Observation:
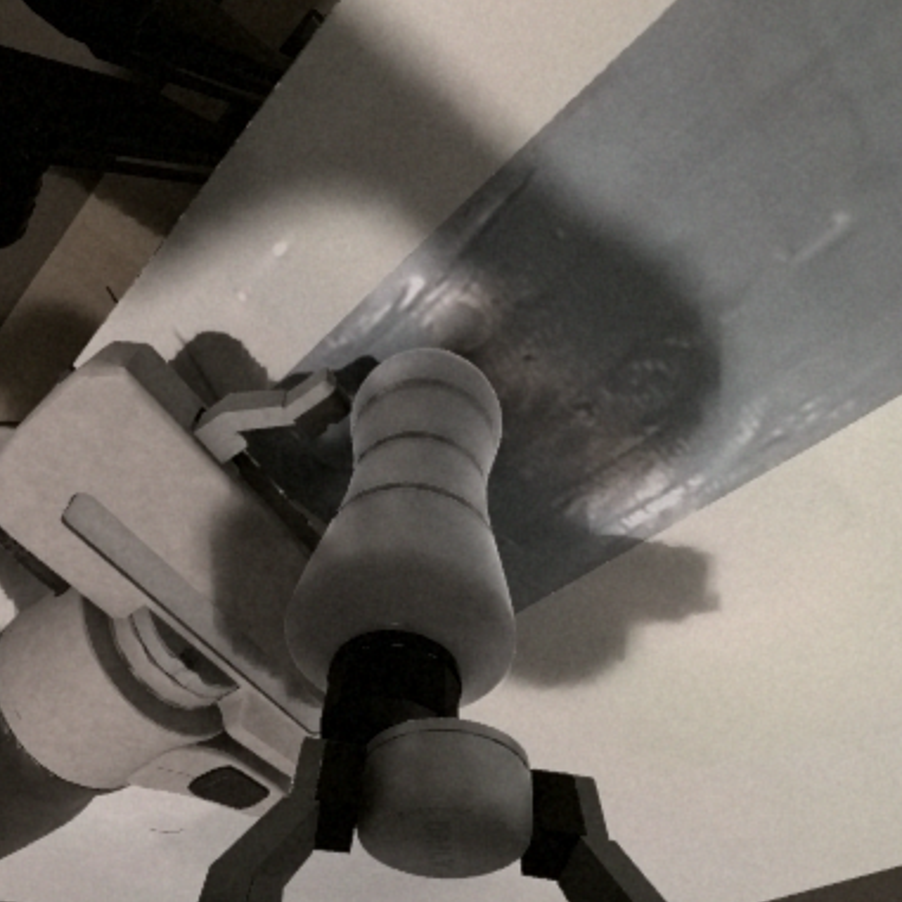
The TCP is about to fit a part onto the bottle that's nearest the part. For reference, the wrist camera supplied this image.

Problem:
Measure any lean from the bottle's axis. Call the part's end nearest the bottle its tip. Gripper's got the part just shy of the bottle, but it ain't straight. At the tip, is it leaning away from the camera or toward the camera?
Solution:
Toward
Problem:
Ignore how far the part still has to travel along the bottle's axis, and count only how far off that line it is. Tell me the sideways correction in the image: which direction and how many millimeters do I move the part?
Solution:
Left, 14.2 mm
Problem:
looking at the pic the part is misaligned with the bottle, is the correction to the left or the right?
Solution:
to the left
